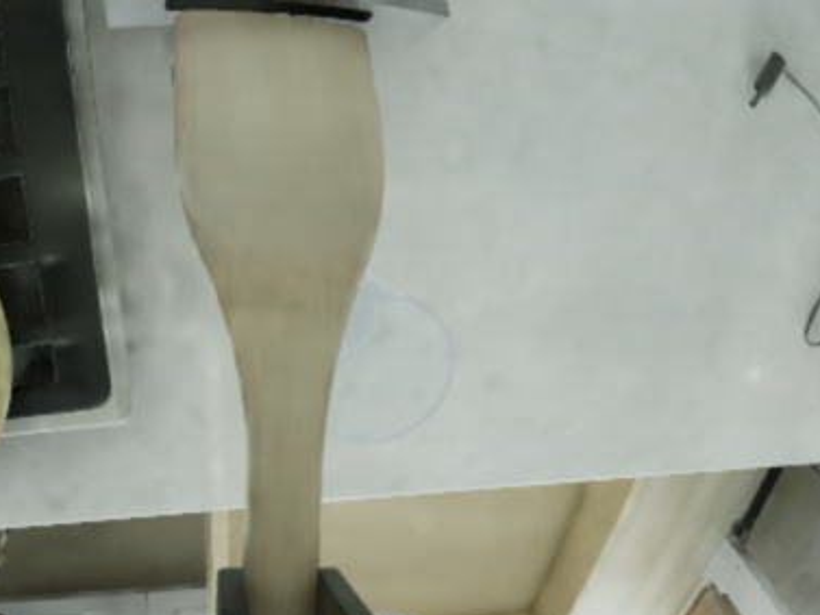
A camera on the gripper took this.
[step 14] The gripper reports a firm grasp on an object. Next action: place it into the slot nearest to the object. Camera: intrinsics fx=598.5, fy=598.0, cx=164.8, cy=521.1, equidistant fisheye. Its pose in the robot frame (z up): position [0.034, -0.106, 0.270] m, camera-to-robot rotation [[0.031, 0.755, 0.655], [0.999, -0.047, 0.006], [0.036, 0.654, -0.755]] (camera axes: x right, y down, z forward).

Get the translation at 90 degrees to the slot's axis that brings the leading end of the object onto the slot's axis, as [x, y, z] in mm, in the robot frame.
[0.1, -0.1, -0.1]
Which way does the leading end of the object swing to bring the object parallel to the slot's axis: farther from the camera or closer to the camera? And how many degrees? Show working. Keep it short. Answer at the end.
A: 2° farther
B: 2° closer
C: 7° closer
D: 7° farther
Leading end at (272, 14)
50 mm back along its center line: (281, 147)
If it were straight, that would be at (284, 154)
The difference has a component of 6.2 px closer to the camera
At about 0.98 px/mm, that's 6.2 / 0.98 = 6.3 mm
Its rear end leans asin(6.3 / 50) = 7° that way, so its leading end points farther from the camera
So: C
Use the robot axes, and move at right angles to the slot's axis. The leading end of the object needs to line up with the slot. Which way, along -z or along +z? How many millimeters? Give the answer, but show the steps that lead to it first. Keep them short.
Move right ≈ -0.1 mm, along [-0.09, 0.97, 0.21]
Move farther from the camera ≈ 0.1 mm, along [0.38, 0.23, -0.89]
z: -0.1 × 0.21 + 0.1 × -0.89 = -0.1 mm
So: -z, 0.1 mm
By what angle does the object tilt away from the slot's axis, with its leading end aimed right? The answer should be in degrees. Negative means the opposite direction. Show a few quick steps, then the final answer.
Leading end at (272, 14)
50 mm back along its center line: (281, 147)
If it were straight, that would be at (284, 154)
The difference has a component of 2.8 px left
At about 3.46 px/mm, that's 2.8 / 3.46 = 0.8 mm
Its rear end leans asin(0.8 / 50) = 1° that way, so its leading end points right
So: 1
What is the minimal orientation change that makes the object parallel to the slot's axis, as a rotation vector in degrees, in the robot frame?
[-1, 7, 2]
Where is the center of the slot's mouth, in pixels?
(270, 7)
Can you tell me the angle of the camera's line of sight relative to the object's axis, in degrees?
52°
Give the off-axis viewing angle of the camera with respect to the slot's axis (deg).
59°
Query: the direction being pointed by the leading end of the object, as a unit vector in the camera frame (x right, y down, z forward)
[0.00, -0.98, -0.19]
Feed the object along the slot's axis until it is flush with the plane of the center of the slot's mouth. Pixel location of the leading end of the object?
(271, 6)
